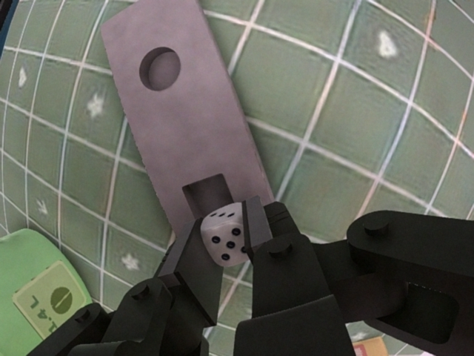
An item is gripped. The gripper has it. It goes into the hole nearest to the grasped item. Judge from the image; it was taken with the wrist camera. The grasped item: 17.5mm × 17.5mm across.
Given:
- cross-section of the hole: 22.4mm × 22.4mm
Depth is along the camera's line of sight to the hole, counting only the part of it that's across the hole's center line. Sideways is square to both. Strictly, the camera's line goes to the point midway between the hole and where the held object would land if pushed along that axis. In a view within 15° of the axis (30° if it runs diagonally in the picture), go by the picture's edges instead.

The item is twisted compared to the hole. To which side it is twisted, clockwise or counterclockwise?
Counterclockwise

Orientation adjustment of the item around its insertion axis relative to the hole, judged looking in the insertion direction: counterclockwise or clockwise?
clockwise

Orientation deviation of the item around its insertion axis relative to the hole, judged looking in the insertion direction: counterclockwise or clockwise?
counterclockwise

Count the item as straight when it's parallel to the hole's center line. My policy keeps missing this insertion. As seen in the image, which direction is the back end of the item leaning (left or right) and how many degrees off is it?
Right, 4.9 degrees

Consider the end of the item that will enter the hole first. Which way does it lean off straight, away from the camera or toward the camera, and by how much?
Away from the camera, 3.6°

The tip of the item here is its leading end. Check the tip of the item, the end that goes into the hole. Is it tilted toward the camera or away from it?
Away from it

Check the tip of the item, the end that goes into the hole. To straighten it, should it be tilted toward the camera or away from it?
Toward the camera

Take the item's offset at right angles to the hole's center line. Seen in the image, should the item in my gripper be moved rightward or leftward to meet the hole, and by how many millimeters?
Leftward, 13.5 mm

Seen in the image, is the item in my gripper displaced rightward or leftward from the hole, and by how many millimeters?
Rightward, 13.5 mm
